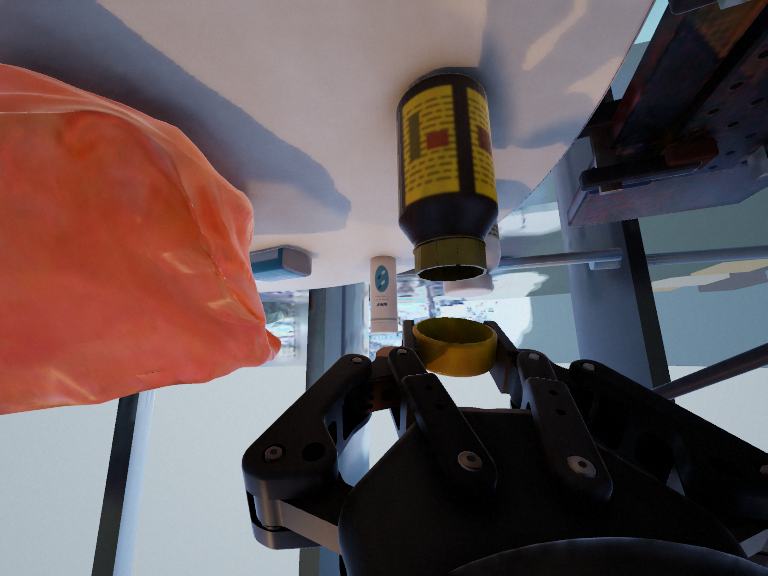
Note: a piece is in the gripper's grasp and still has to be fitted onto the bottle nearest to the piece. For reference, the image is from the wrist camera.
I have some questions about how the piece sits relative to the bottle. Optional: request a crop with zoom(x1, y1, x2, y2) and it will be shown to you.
zoom(400, 220, 550, 370)
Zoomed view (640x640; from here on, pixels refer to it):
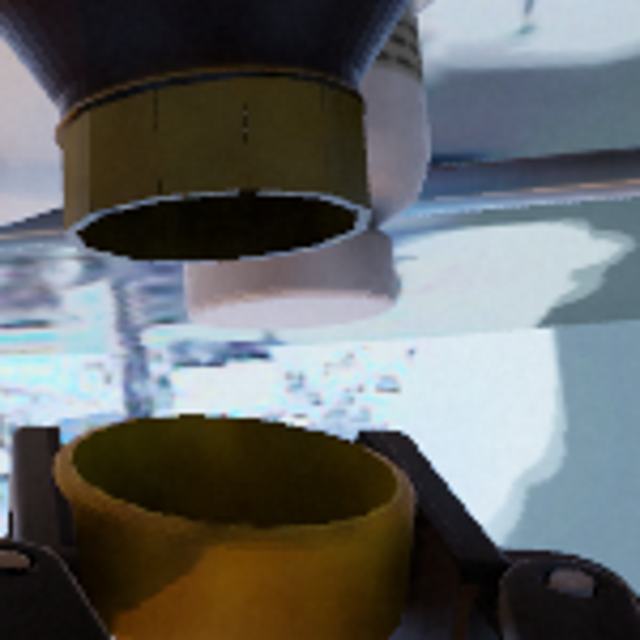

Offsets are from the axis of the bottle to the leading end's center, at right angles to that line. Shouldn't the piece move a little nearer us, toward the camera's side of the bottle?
Yes

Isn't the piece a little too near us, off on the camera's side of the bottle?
No

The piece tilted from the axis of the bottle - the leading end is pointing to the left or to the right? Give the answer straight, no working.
right

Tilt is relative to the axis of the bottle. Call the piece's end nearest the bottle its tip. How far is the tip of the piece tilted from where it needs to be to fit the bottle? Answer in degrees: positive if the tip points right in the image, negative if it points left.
+7°

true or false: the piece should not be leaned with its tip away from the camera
false

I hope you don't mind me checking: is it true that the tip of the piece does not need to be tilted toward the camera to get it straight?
Yes

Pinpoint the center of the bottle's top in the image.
[215, 232]

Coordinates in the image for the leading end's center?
[229, 462]

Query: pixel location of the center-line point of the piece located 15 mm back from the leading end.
[221, 579]

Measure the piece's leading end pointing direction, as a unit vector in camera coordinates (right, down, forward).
[0.01, -0.98, -0.22]

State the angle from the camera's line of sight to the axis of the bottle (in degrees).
76 degrees

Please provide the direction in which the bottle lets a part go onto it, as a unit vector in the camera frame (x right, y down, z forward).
[-0.02, -0.98, 0.20]

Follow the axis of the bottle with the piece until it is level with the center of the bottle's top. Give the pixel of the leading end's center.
[215, 239]

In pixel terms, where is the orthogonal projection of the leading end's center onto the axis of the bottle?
[229, 460]

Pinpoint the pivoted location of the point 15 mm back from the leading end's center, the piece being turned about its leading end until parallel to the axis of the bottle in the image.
[237, 592]

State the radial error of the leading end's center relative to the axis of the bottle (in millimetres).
4 mm
